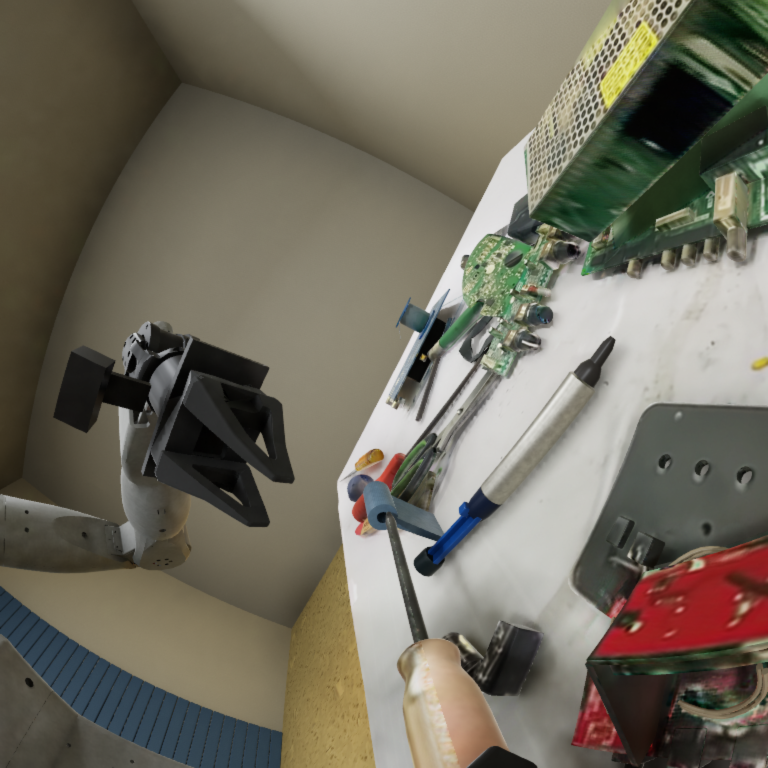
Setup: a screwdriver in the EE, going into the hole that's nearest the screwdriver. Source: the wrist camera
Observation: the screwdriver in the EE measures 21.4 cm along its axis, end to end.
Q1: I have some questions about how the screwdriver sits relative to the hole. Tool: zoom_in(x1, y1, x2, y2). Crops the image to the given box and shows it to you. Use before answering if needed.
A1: zoom_in(340, 470, 440, 570)
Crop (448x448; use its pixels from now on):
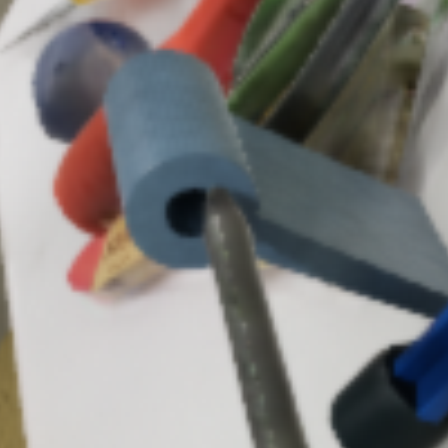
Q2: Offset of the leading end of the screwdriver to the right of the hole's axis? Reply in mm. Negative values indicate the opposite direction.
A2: 4.0
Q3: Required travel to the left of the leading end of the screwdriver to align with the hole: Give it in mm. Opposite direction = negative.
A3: 4.0
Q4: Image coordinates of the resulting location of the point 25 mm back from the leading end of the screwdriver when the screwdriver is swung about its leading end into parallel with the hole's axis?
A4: (243, 279)
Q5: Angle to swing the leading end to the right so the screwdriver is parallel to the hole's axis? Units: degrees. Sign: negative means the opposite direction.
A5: 0
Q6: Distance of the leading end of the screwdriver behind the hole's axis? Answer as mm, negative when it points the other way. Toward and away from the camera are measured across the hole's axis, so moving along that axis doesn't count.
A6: -1.9
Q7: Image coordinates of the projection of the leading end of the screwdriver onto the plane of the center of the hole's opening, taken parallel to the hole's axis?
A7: (216, 194)
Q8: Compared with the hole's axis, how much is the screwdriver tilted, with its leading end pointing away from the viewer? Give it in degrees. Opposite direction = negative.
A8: 1
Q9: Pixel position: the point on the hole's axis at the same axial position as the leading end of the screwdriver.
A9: (193, 214)
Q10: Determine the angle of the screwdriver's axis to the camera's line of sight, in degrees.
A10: 27
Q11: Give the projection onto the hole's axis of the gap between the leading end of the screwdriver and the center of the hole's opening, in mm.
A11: 0.4
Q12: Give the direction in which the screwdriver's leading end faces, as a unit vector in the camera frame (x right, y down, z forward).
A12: [-0.11, -0.12, 0.99]
